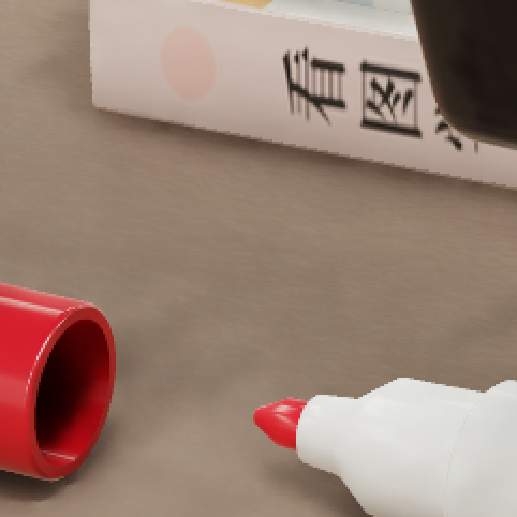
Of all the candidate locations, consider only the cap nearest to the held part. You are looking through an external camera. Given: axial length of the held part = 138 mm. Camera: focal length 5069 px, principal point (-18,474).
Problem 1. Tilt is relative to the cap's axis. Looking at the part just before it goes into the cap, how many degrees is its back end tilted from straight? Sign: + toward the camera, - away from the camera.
+4°

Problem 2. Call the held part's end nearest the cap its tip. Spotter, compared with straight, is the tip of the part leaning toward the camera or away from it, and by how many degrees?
Away from the camera, 4°

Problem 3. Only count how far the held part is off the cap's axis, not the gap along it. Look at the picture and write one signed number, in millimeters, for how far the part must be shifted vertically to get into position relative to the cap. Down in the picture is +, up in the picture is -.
+1.8 mm

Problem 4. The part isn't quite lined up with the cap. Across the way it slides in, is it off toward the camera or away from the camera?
away

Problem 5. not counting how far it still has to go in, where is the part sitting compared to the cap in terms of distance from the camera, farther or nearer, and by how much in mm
farther, 8.1 mm

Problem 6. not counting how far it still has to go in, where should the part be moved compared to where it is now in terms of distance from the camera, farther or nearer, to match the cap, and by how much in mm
nearer, 8.1 mm
